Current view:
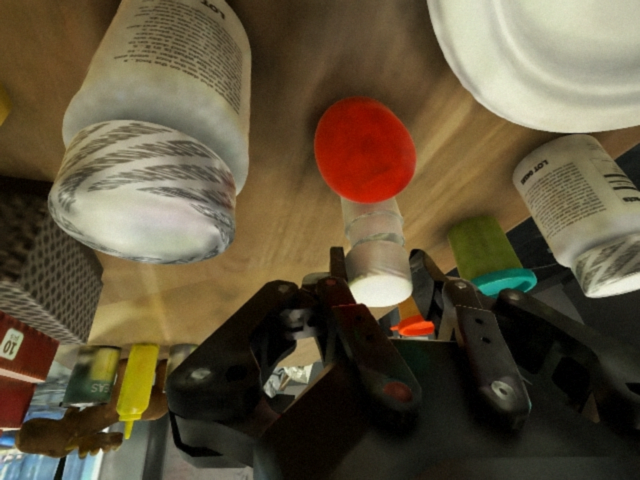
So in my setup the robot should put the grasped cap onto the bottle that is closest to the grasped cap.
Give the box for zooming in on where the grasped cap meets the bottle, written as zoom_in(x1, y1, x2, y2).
zoom_in(320, 190, 450, 320)
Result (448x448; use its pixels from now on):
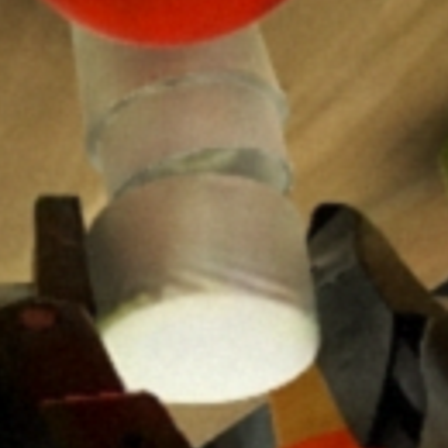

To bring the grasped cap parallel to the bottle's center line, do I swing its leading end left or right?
Left

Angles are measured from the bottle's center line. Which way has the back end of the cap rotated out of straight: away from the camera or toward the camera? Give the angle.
Toward the camera, 9°

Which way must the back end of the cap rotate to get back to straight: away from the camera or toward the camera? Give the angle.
Away from the camera, 9°

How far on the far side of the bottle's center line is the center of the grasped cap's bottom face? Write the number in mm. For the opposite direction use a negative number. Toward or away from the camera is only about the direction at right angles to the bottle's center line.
-3
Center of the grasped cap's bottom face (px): [192, 240]
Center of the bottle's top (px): [200, 198]
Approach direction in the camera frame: [-0.09, -0.85, 0.52]
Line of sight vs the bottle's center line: 62°
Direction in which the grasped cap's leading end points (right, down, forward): [0.02, -0.78, 0.62]
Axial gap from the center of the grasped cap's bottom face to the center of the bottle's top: 8 mm
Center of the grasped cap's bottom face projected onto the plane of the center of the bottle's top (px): [182, 192]
